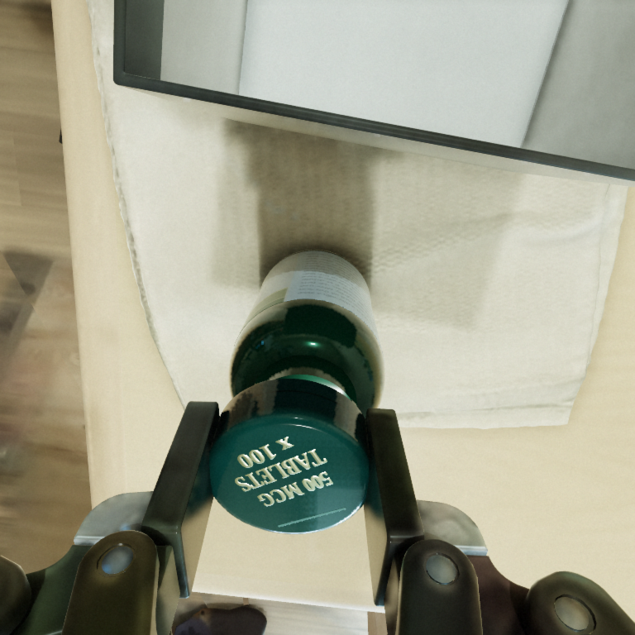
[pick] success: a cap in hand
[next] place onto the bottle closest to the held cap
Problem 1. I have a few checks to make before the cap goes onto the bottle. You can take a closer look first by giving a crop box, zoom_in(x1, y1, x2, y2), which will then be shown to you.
zoom_in(200, 320, 430, 550)
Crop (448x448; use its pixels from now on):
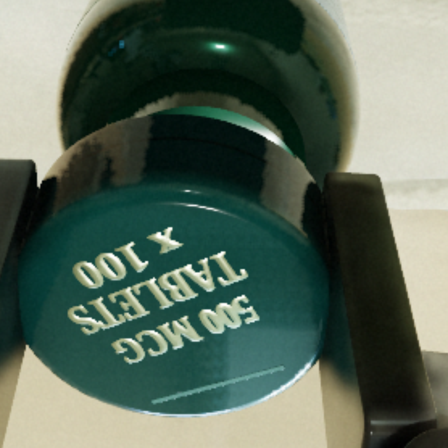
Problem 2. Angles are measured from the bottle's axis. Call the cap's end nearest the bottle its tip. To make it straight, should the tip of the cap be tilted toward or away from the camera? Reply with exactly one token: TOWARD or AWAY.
AWAY
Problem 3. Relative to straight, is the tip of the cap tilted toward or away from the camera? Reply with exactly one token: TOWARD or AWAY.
TOWARD
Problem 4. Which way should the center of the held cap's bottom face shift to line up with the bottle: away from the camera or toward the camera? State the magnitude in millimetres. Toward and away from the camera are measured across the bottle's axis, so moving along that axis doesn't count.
3 mm toward
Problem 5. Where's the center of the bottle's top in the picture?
(197, 204)
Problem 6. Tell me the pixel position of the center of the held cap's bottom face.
(181, 232)
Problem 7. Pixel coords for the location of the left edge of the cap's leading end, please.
(33, 216)
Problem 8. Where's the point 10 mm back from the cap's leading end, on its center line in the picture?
(175, 290)
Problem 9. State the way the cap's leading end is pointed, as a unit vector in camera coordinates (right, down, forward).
[0.03, -0.48, 0.88]
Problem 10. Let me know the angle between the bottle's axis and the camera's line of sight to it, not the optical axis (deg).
34.8
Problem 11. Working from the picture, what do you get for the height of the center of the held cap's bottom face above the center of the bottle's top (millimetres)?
3
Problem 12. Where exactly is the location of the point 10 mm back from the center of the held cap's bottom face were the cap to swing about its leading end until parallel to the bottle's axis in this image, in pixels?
(175, 282)
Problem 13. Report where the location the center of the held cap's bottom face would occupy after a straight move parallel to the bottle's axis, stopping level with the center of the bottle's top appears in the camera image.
(183, 218)
